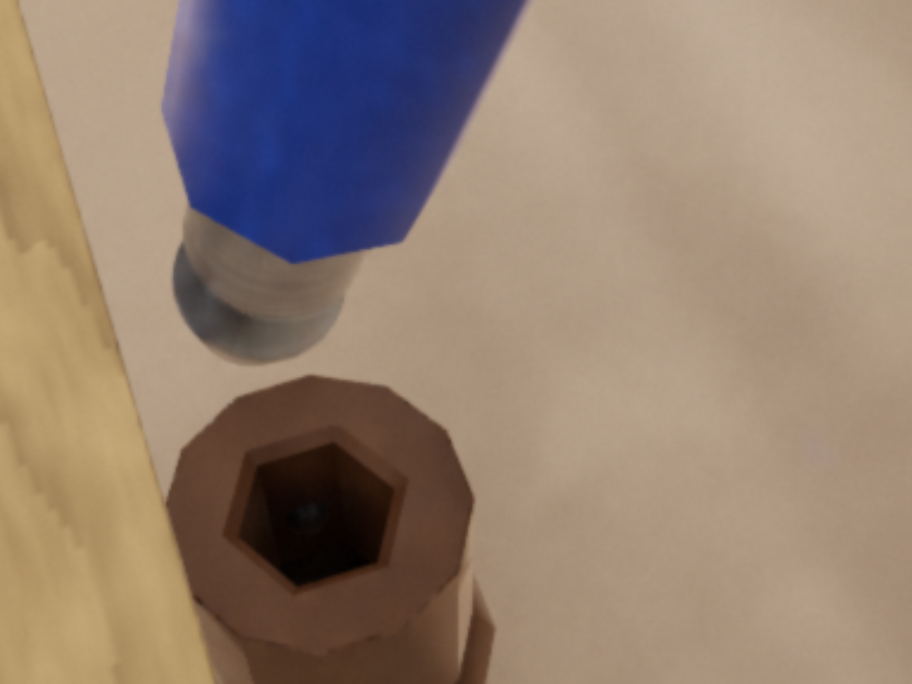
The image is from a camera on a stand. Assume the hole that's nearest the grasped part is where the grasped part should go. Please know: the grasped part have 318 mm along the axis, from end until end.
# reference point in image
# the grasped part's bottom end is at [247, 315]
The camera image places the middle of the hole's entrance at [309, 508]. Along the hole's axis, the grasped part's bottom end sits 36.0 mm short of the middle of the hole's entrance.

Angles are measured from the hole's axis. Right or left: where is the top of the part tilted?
right
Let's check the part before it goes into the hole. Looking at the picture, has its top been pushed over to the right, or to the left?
Right
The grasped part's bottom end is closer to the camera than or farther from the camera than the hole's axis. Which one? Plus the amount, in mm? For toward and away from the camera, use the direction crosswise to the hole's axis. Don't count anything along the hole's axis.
closer, 2 mm
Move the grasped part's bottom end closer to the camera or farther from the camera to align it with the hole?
farther
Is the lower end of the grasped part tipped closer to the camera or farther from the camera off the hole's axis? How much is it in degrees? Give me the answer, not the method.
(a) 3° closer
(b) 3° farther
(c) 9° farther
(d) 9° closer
c
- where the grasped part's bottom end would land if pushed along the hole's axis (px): [272, 532]
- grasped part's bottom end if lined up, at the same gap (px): [294, 285]
